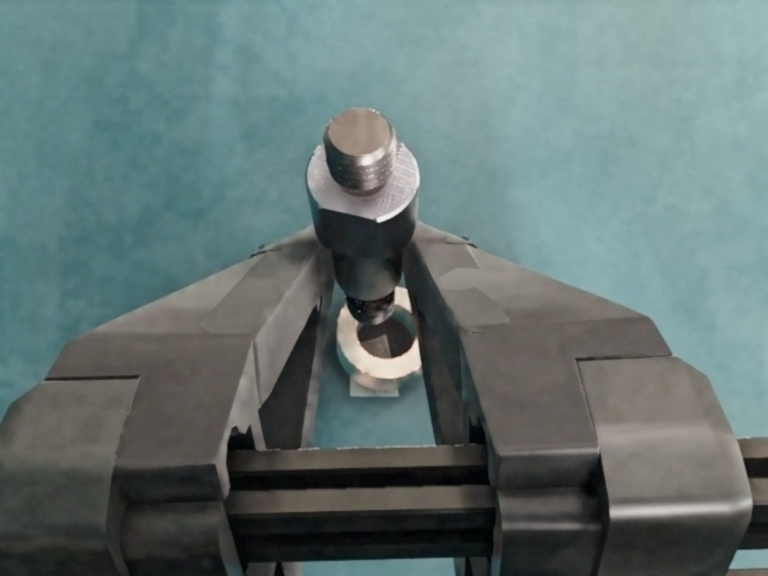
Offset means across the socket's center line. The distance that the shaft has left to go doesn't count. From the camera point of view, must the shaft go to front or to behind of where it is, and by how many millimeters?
To front, 2.6 mm
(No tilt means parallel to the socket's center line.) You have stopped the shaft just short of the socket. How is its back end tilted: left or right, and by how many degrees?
Left, 4.1°
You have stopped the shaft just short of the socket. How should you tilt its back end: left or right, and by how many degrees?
Right, 4.1°
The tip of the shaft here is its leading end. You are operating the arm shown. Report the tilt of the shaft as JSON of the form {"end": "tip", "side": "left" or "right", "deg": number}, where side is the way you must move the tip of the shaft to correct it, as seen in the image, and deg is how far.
{"end": "tip", "side": "left", "deg": 4.1}
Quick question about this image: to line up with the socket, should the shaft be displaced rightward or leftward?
It should be displaced rightward.
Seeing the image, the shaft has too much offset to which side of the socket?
The left
